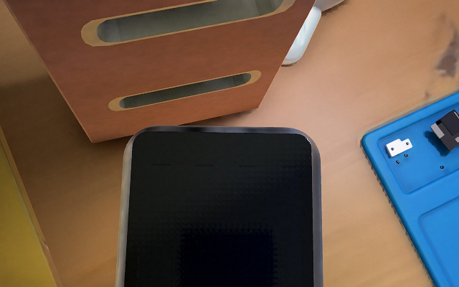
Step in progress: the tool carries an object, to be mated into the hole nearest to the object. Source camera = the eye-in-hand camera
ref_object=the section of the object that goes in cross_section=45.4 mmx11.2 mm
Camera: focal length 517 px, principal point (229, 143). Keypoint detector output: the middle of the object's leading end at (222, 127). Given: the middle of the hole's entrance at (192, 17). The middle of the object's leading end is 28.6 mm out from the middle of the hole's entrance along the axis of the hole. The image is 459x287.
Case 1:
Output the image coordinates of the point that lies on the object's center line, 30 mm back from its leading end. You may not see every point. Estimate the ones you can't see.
(220, 258)
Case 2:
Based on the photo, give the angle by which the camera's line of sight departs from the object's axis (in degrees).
76 degrees
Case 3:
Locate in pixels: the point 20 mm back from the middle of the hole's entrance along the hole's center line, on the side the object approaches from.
(212, 92)
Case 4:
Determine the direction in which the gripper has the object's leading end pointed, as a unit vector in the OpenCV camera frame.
[0.02, -0.98, 0.21]
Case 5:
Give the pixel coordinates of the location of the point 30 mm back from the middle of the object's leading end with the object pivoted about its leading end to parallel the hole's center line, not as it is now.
(255, 254)
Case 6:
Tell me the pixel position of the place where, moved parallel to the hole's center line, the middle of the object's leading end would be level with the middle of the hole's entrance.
(194, 17)
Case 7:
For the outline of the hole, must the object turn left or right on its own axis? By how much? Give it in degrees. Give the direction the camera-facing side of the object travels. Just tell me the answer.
right, 6 degrees
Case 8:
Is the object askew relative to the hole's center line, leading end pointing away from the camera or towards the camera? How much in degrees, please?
away, 1 degree
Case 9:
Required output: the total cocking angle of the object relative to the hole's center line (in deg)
15 degrees
